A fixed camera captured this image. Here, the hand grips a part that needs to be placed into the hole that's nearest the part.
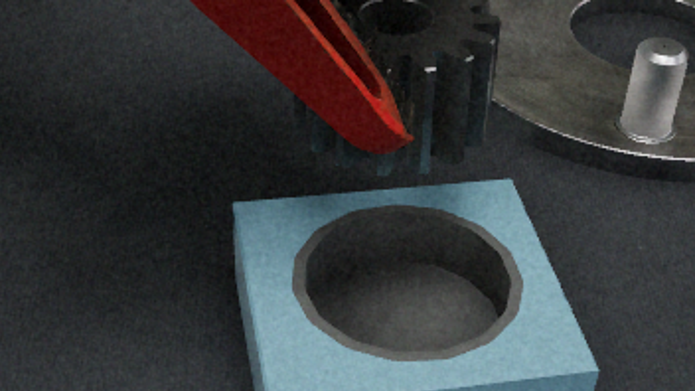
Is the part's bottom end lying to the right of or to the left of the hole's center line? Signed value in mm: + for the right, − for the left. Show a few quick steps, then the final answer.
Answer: Leading end at [391, 119], hole at [407, 277]
Gap along the axis ≈ 25.5 mm
Pushed straight in, it lands at [385, 210]
Its miss has a component of 27.3 px to the left
Scale that way ≈ 4.45 px/mm
Offset = 27.3 / 4.45 = 6.1 mm
So: -6.1
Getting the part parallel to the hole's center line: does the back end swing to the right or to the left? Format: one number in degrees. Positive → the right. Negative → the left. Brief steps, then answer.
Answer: Leading end at [391, 119]
20 mm back along its center line: [395, 37]
If it were straight, that would be at [397, 38]
The difference has a component of 1.7 px to the left
At about 4.86 px/mm, that's 1.7 / 4.86 = 0.3 mm
Its back end leans asin(0.3 / 20) = 1° that way, so its leading end points to the right
So: 1
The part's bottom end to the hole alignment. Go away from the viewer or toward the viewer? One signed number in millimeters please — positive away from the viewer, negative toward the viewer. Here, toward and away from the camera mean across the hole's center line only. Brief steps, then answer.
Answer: Leading end at [391, 119], hole at [407, 277]
Gap along the axis ≈ 25.5 mm
Pushed straight in, it lands at [385, 210]
Its miss has a component of 64.9 px away from the viewer
Scale that way ≈ 2.89 px/mm
Offset = 64.9 / 2.89 = 22.5 mm
So: -22.5
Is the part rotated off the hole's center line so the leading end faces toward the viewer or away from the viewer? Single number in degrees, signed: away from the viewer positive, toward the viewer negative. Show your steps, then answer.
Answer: Leading end at [391, 119]
20 mm back along its center line: [395, 37]
If it were straight, that would be at [397, 38]
The difference has a component of 0.7 px away from the viewer
At about 2.53 px/mm, that's 0.7 / 2.53 = 0.3 mm
Its back end leans asin(0.3 / 20) = 1° that way, so its leading end points toward the viewer
So: -1
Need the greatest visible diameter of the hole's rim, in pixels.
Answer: 206
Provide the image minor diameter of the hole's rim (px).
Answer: 138
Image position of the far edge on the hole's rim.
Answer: [411, 212]
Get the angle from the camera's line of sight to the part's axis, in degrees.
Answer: 56
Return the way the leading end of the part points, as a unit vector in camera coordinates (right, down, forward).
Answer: [-0.05, 0.74, 0.67]
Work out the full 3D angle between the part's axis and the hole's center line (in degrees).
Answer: 1
